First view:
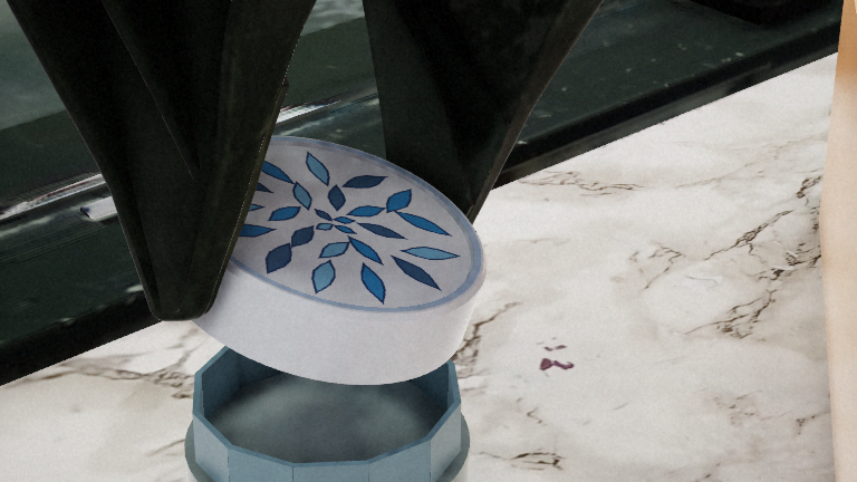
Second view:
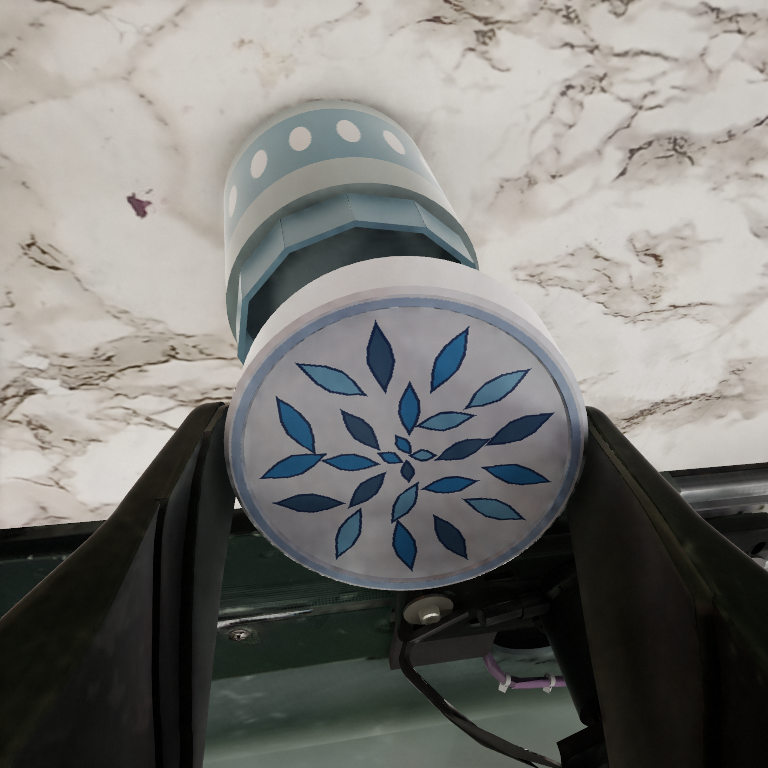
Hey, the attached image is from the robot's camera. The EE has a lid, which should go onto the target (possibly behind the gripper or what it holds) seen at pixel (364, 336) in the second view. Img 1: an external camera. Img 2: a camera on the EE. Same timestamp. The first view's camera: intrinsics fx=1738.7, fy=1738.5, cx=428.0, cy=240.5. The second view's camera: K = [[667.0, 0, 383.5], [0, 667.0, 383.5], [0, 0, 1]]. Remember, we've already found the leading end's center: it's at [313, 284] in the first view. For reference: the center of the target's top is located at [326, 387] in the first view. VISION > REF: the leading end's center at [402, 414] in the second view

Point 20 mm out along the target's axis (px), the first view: [324, 305]
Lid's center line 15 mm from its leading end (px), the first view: [333, 223]
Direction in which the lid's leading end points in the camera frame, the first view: [-0.29, 0.82, 0.50]
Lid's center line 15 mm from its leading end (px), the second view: [406, 457]
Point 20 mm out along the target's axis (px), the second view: [381, 395]
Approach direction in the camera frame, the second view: [-0.19, -0.65, 0.73]
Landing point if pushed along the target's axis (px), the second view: [378, 333]
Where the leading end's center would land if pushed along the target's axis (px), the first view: [317, 393]
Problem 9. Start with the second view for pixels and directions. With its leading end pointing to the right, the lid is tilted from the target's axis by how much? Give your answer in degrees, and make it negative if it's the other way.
6
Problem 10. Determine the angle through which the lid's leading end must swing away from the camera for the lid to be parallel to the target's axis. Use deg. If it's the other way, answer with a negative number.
-15
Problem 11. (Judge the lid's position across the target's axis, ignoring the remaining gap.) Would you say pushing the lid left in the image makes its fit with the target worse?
No
